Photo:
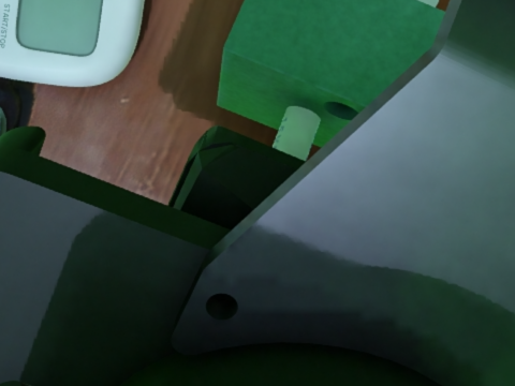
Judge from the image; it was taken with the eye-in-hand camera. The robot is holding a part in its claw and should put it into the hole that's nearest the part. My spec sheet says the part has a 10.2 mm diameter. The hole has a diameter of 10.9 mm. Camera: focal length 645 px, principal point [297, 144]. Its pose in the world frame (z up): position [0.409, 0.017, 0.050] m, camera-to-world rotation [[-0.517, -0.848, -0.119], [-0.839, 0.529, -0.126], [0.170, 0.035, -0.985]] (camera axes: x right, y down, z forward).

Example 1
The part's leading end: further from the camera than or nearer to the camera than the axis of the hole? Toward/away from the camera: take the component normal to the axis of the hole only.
further
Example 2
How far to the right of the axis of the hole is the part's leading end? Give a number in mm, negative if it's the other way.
-9.8
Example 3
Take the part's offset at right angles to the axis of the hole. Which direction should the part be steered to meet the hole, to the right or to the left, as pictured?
It should be steered to the right.
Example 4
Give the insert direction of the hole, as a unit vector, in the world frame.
[0.54, -0.79, -0.27]
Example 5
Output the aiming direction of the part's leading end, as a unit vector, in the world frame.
[0.55, -0.79, -0.28]
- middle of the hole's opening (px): [341, 111]
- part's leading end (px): [304, 113]
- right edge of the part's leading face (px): [320, 119]
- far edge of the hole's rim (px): [338, 117]
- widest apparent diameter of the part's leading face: 36 px
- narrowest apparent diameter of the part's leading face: 13 px
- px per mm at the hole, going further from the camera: 1.3
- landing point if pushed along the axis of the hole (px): [307, 105]
